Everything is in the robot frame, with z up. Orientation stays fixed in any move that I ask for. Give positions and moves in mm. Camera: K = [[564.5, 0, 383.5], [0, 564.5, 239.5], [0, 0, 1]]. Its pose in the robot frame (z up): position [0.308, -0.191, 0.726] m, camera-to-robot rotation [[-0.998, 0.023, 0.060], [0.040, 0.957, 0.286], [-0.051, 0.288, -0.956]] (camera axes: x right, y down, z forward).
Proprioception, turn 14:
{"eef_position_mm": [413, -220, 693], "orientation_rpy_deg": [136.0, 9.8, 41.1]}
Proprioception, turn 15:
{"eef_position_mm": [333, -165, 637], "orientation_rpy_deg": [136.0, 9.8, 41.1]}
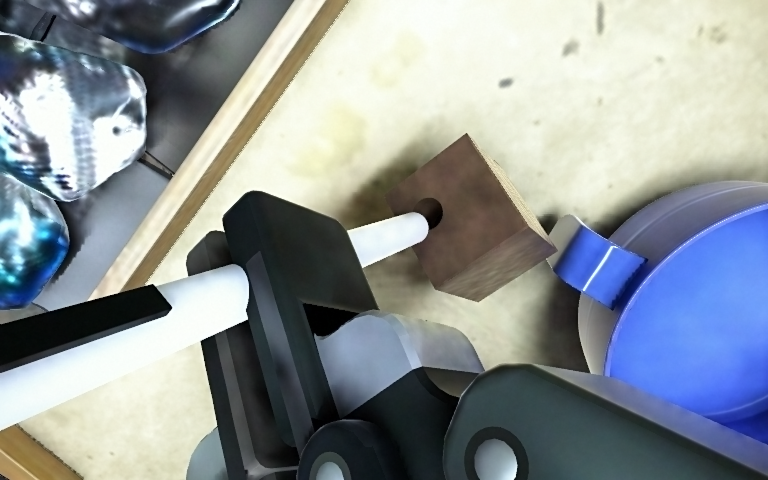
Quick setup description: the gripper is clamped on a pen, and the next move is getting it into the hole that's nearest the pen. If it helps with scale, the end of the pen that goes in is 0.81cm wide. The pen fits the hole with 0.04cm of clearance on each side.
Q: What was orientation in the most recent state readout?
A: [136.0, 9.8, 41.1]
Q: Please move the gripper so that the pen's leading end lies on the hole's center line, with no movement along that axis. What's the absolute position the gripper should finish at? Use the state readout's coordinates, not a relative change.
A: [331, -169, 636]
